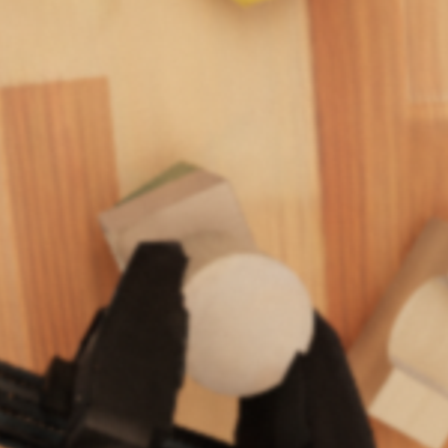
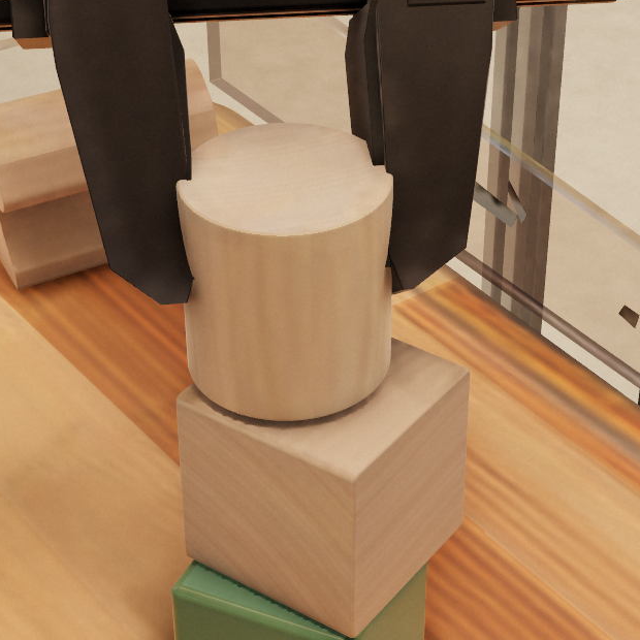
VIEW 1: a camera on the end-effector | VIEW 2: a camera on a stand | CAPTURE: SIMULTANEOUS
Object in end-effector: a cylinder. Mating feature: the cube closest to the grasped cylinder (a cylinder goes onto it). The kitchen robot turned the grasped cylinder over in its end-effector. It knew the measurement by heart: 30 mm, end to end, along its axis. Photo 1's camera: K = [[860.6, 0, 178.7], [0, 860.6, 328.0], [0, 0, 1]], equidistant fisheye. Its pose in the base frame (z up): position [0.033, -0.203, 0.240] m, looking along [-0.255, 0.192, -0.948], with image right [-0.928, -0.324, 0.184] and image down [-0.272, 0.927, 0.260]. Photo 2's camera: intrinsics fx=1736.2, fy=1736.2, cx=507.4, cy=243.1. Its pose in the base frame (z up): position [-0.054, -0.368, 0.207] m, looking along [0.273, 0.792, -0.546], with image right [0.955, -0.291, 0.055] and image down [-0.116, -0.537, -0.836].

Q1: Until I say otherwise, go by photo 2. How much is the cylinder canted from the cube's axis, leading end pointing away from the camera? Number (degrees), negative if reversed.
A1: 0

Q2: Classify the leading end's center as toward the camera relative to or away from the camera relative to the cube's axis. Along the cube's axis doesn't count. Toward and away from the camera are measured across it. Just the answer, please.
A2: away

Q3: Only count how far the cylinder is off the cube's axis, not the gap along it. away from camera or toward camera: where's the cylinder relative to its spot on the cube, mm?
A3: away from camera, 4 mm
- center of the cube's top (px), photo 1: (196, 266)
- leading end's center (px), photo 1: (208, 292)
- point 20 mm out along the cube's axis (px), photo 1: (217, 286)
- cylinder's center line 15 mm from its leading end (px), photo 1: (224, 308)
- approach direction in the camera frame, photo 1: [-0.18, -0.26, 0.95]
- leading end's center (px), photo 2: (289, 358)
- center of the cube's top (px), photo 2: (325, 380)
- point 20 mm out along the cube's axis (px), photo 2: (325, 260)
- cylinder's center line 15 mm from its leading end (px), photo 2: (287, 269)
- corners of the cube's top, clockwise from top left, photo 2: (172, 396), (300, 295), (473, 365), (354, 478)
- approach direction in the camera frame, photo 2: [-0.06, 0.84, 0.55]
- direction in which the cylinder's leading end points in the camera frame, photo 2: [-0.05, 0.83, 0.55]
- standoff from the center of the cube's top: 0.1 cm
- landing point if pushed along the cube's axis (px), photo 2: (290, 365)
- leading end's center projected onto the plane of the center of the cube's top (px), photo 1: (207, 290)

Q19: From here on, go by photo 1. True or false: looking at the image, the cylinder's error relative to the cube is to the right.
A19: True

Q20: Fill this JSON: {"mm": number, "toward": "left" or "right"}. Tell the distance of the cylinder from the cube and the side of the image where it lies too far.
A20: {"mm": 2, "toward": "right"}
